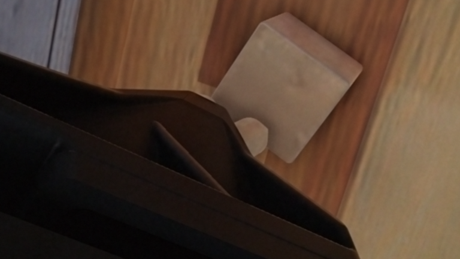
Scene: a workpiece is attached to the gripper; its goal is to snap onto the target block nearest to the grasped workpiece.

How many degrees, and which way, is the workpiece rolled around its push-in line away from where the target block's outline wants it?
16° counterclockwise.
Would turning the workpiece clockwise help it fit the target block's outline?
Yes.
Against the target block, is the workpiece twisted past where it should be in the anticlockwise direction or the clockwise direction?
anticlockwise
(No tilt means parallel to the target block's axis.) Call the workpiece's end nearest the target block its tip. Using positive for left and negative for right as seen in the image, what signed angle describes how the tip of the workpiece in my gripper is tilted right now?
-6°
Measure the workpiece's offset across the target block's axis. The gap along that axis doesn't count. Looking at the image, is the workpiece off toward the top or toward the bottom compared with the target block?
It's off toward the bottom of the image.
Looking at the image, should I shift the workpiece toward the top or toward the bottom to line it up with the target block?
Shift it toward the top of the image.
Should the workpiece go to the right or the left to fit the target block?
It should go to the right.
